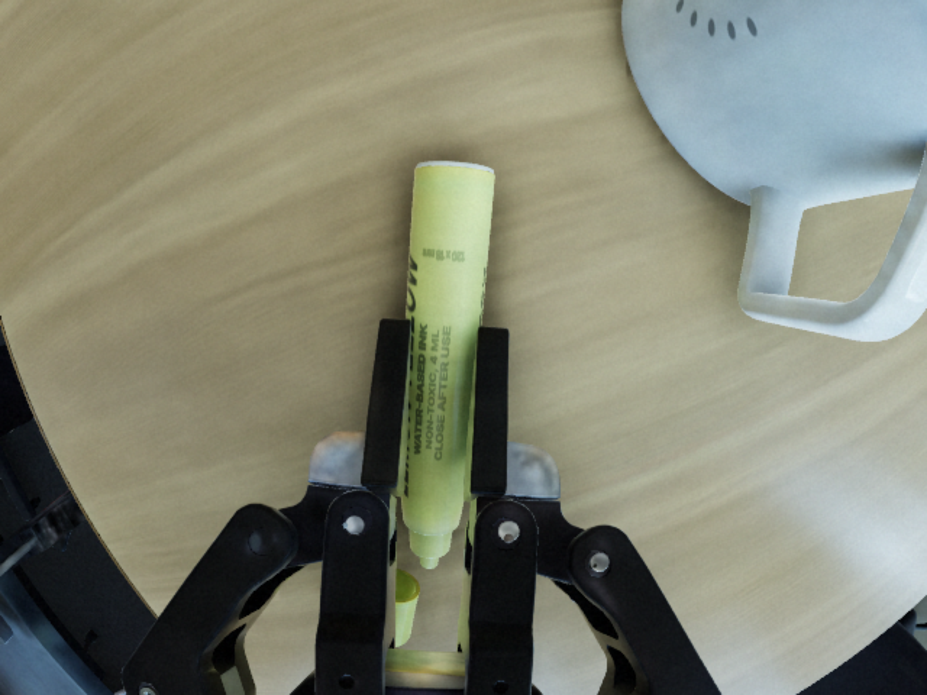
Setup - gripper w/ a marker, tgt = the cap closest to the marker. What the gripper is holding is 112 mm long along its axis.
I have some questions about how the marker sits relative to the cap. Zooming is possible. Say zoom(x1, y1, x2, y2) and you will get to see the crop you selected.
zoom(330, 480, 500, 650)
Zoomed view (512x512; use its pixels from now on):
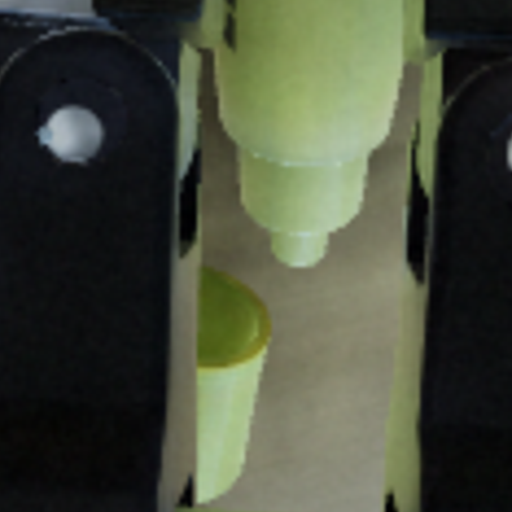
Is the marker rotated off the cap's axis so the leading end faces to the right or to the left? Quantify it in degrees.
right, 11 deg
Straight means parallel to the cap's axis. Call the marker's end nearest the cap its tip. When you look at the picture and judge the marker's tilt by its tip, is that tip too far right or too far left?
The tip is too far right.
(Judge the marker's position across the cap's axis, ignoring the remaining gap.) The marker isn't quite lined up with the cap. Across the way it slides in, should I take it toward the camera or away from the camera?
toward
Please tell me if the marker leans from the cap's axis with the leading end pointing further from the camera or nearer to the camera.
further
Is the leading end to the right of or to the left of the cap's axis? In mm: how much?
right, 8 mm
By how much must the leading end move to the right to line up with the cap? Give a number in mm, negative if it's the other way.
-8
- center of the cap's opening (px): (196, 313)
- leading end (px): (297, 264)
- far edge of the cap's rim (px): (209, 275)
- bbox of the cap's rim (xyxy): [134, 271, 257, 357]
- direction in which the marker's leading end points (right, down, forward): [-0.08, 0.97, 0.25]
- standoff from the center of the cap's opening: 8 mm
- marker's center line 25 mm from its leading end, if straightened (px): (359, 68)
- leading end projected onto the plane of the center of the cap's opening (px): (279, 320)
